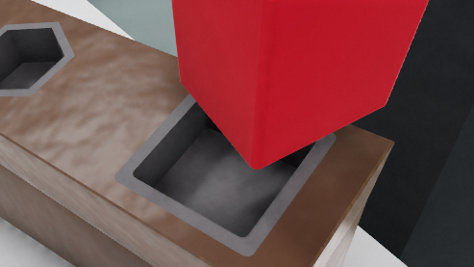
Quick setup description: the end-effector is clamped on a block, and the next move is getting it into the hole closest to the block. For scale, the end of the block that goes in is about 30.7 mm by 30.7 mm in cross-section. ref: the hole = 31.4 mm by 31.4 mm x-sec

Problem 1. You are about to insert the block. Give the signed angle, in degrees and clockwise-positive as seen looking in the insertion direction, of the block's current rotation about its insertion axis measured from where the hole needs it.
+25°

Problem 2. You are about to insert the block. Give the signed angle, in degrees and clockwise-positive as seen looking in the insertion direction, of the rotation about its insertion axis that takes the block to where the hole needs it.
-25°

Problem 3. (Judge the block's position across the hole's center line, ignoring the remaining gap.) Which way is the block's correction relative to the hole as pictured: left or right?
Left

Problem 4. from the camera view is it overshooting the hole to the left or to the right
to the right

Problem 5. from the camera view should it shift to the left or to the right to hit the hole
to the left

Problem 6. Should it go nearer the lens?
Yes
